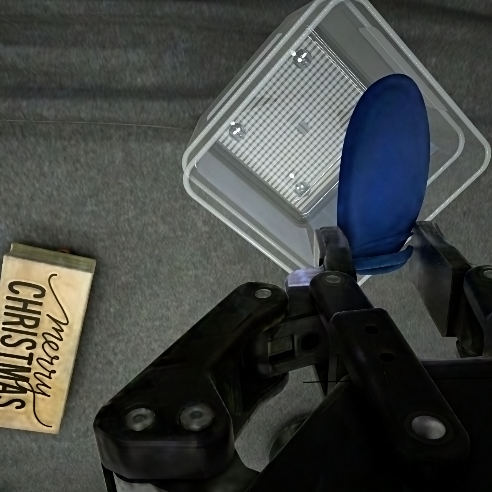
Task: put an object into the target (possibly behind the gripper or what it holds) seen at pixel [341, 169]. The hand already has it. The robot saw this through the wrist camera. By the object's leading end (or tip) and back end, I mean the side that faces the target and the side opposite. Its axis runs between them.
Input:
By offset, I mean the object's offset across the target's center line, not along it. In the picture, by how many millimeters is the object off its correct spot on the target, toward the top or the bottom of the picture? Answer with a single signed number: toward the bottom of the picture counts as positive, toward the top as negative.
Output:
-11.9 mm
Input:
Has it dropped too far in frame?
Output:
No
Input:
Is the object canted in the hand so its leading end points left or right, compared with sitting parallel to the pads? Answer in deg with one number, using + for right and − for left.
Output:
-1.6
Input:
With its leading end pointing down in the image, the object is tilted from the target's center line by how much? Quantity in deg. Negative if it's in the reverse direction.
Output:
6.8
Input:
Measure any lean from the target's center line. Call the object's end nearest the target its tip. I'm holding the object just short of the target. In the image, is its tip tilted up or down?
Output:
Down
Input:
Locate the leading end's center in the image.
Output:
[382, 180]
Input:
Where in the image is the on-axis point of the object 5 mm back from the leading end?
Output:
[386, 183]
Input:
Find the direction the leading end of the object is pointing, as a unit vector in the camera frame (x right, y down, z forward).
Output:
[0.01, -0.34, 0.94]
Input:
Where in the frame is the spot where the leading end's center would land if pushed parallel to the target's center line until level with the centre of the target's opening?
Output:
[339, 141]
